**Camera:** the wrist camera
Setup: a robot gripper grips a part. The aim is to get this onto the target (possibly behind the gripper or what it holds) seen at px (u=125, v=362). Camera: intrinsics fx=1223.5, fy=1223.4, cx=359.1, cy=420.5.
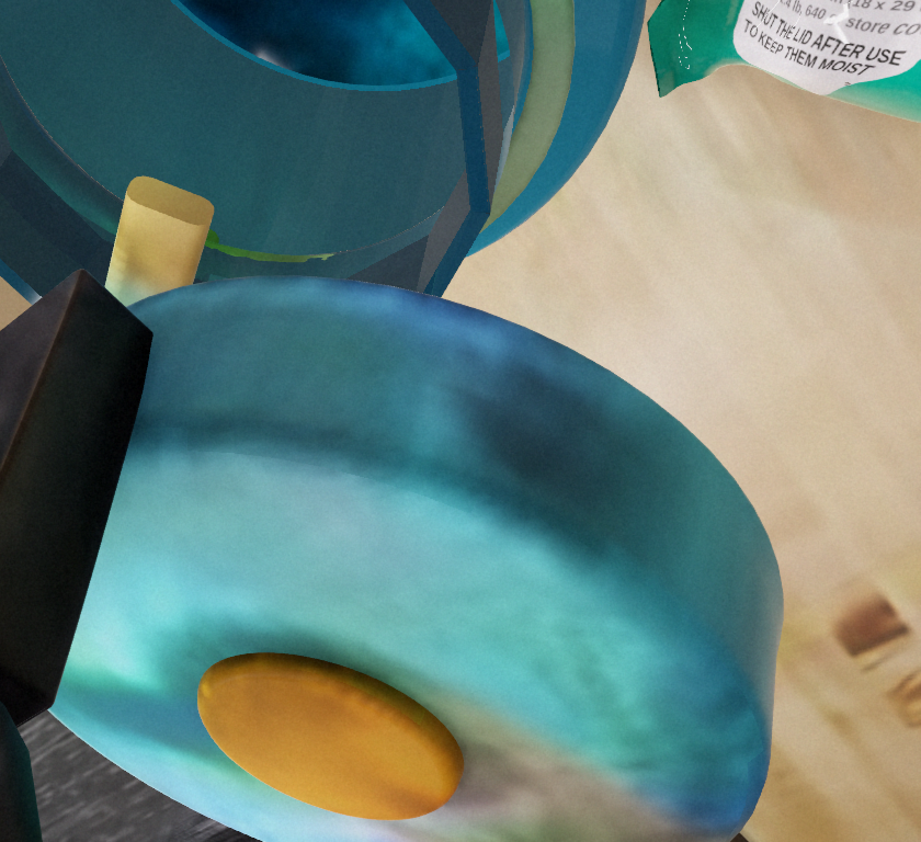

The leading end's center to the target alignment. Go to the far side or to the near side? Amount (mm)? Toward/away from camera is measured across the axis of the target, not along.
14 mm to the far side
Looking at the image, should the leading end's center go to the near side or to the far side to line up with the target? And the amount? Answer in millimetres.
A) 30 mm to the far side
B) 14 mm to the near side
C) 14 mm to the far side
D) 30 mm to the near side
C
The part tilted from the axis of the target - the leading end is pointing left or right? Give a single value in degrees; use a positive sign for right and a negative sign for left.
+5
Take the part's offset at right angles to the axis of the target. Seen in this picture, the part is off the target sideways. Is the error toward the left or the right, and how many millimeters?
Toward the right, 32 mm
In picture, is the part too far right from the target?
Yes
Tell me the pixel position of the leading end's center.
(388, 558)
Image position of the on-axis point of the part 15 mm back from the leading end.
(342, 698)
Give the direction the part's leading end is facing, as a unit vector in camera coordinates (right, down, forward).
[0.27, -0.72, 0.64]
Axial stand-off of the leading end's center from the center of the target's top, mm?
27 mm
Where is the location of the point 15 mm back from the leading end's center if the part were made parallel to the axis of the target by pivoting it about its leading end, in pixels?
(360, 696)
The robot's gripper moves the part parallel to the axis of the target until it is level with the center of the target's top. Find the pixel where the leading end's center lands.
(426, 365)
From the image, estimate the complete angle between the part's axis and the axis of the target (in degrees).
7
